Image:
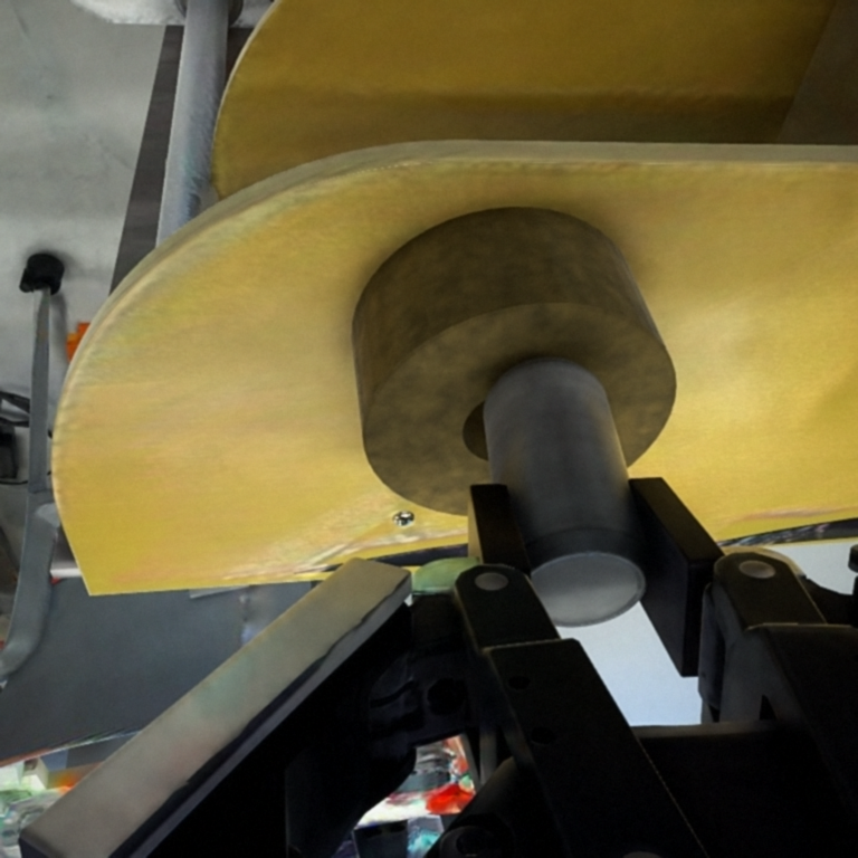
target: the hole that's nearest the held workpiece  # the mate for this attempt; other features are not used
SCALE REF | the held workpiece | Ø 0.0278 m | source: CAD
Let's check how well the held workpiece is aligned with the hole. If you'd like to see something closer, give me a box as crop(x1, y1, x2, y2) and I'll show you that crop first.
crop(270, 230, 760, 720)
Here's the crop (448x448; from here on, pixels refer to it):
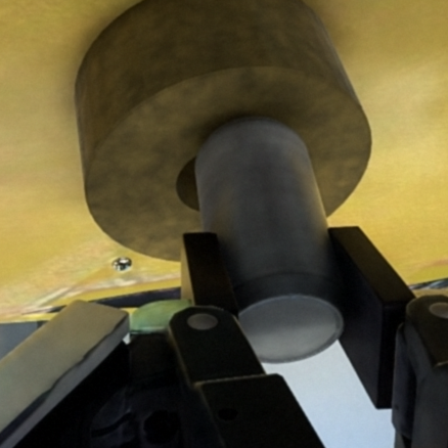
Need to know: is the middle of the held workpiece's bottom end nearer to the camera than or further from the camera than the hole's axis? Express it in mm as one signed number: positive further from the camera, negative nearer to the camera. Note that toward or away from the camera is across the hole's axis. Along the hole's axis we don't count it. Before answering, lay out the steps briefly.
Leading end at (249, 153), hole at (229, 179)
Gap along the axis ≈ 2.9 mm
Pushed straight in, it lands at (246, 144)
Its miss has a component of 28.8 px nearer to the camera
Scale that way ≈ 2.49 px/mm
Offset = 28.8 / 2.49 = 11.6 mm
So: -11.6
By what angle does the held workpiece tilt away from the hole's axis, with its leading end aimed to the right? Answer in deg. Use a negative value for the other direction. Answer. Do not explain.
+4
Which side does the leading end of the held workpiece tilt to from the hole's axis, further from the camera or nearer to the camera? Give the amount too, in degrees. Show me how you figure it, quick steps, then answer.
Leading end at (249, 153)
50 mm back along its center line: (281, 315)
If it were straight, that would be at (302, 327)
The difference has a component of 14.0 px nearer to the camera
At about 2.35 px/mm, that's 14.0 / 2.35 = 6.0 mm
Its rear end leans asin(6.0 / 50) = 7° that way, so its leading end points further from the camera
So: further, 7°
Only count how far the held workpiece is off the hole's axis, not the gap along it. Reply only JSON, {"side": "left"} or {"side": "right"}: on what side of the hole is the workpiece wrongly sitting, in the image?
{"side": "right"}
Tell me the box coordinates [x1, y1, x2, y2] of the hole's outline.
[175, 141, 282, 213]
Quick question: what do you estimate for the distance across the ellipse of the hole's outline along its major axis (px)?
109 px
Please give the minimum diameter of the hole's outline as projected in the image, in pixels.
68 px
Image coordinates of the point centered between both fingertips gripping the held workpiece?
(270, 263)
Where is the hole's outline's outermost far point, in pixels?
(238, 210)
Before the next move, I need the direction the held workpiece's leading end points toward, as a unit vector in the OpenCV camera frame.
[-0.04, -0.69, 0.72]
